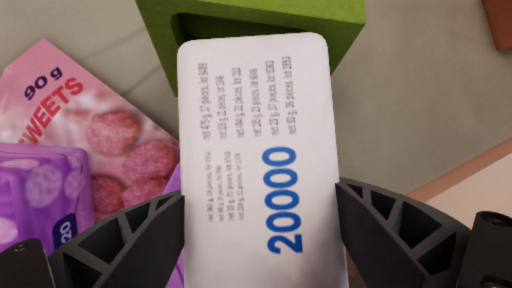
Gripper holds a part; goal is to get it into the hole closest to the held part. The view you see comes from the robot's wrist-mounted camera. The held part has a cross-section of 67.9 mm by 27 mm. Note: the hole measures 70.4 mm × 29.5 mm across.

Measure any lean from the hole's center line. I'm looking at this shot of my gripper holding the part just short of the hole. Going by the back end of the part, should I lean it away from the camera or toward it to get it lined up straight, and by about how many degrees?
Toward the camera, 12°
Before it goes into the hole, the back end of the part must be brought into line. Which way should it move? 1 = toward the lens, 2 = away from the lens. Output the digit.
1
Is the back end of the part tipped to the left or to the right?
right
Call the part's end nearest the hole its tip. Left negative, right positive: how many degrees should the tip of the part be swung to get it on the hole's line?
9°
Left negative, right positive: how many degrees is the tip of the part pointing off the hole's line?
-9°
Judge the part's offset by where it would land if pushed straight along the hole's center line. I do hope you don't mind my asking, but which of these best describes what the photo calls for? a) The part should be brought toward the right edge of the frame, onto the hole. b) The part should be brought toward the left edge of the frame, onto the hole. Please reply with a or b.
b
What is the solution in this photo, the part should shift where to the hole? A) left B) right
A
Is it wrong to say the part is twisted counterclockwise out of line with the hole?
No
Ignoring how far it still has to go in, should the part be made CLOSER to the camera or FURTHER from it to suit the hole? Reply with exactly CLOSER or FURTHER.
FURTHER
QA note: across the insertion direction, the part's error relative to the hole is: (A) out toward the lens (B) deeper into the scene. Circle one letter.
A
